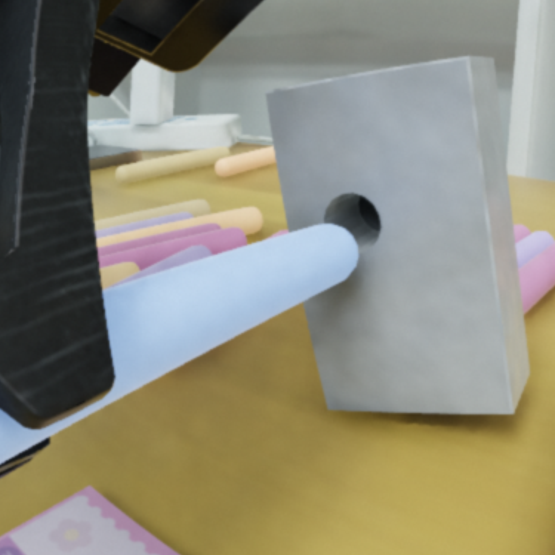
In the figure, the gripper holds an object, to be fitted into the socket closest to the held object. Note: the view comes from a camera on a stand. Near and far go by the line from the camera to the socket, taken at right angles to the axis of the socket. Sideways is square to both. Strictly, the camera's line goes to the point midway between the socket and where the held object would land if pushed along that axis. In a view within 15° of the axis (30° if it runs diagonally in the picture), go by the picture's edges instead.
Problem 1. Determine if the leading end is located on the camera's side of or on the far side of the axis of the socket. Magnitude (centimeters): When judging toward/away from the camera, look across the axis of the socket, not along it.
far side, 0.26 cm

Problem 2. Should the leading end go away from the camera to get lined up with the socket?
no

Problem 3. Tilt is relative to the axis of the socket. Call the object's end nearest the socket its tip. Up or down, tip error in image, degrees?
Down 5°

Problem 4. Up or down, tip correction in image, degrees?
Up 5°

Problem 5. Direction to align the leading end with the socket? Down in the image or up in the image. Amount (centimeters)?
up, 0.33 cm

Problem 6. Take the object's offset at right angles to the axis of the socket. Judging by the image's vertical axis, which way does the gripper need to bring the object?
Up

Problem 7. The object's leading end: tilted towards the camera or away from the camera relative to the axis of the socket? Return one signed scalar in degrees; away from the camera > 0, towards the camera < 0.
4

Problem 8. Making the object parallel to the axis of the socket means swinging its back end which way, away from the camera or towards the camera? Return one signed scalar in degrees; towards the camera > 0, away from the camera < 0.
-4

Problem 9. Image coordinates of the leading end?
[334, 251]

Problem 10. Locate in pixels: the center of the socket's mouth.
[351, 223]

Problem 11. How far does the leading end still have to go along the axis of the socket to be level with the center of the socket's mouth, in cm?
0.77 cm

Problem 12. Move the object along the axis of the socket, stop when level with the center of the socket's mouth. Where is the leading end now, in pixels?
[350, 241]

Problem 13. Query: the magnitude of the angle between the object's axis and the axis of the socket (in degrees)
6 degrees
